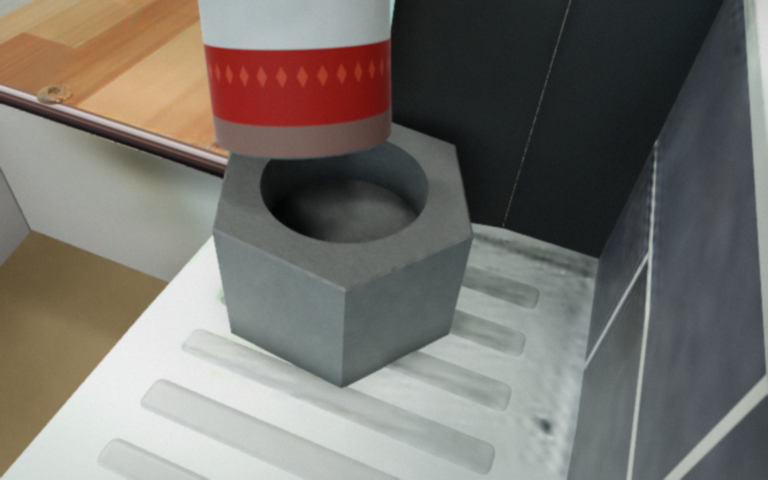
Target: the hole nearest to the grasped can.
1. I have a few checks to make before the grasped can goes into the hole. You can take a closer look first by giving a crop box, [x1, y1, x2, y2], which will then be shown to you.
[70, 0, 500, 430]
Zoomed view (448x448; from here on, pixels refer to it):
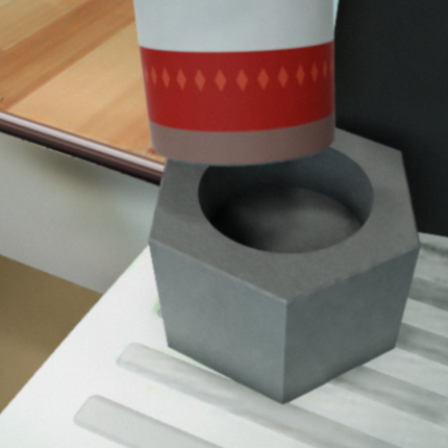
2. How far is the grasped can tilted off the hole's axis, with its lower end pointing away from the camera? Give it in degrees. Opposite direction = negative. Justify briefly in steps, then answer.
If it were straight, the grasped can would be seen about 54° from end-on
It's seen about 76° from end-on
Its tail end leans 76 - 54 = 22° farther from the camera, so its lower end points closer to the camera
Final answer: -22
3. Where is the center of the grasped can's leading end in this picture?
[244, 141]
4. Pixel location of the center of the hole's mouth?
[286, 190]
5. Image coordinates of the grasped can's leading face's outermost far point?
[249, 121]
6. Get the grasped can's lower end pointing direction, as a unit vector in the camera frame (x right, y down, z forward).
[0.01, 0.91, 0.41]
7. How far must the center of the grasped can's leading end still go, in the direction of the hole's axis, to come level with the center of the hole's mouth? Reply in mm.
14.0 mm
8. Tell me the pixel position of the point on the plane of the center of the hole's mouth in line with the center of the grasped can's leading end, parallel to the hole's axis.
[246, 188]
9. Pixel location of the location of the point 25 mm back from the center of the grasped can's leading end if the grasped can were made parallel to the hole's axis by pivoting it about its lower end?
[242, 38]
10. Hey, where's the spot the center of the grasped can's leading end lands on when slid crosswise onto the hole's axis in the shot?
[288, 143]
